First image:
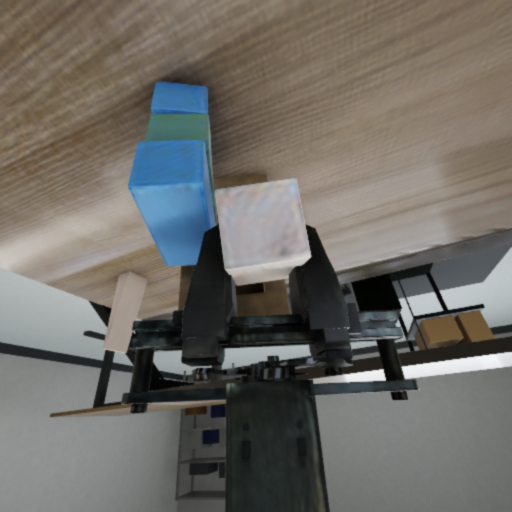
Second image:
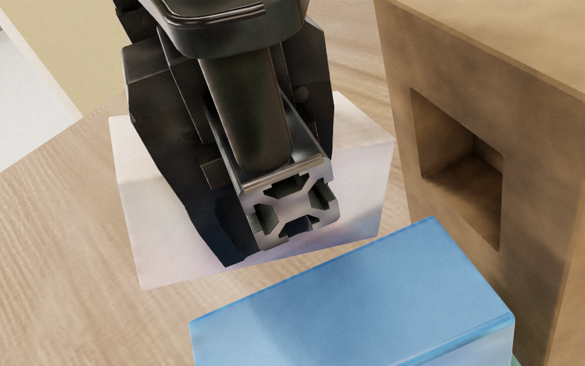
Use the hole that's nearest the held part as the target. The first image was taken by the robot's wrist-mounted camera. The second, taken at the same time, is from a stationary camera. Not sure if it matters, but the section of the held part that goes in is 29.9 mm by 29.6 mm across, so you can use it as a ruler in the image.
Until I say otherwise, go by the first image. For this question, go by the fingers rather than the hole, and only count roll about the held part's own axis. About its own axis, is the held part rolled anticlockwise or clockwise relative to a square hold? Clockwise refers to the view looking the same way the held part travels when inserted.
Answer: anticlockwise
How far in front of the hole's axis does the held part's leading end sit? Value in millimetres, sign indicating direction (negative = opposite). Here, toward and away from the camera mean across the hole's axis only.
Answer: +4
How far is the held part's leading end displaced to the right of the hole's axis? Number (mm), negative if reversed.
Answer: +15
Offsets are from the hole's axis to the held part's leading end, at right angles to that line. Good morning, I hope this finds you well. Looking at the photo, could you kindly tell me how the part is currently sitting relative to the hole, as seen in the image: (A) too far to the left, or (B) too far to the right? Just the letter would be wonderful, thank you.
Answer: B
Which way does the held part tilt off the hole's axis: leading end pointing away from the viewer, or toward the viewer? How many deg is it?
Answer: away, 21°
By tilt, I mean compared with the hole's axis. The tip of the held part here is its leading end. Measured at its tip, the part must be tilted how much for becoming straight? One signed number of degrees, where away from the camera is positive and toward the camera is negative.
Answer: -21°
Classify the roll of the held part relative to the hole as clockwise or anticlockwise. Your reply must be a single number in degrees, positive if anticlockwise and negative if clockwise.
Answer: +2
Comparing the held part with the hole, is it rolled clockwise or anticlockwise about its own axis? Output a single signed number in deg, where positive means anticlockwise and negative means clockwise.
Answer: +2
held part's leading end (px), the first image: [258, 256]
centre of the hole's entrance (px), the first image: [235, 270]
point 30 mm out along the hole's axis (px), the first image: [229, 243]
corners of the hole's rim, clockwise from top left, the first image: [208, 251], [259, 246], [265, 292], [208, 298]
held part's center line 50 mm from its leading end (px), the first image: [257, 231]
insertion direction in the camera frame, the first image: [0.04, 0.53, 0.85]
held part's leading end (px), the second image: [357, 162]
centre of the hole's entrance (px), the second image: [453, 168]
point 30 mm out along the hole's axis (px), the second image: [349, 223]
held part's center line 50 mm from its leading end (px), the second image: [168, 197]
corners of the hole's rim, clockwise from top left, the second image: [409, 85], [503, 155], [499, 254], [421, 177]
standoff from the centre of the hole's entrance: 19 mm
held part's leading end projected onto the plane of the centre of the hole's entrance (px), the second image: [418, 130]
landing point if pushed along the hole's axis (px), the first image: [259, 272]
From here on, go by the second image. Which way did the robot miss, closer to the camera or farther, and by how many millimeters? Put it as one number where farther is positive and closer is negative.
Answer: +8 mm
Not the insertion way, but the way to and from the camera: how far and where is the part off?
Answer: 8 mm too far from the camera
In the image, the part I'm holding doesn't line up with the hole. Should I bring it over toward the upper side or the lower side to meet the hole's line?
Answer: lower
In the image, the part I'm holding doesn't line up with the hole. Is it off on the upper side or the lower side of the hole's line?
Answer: upper
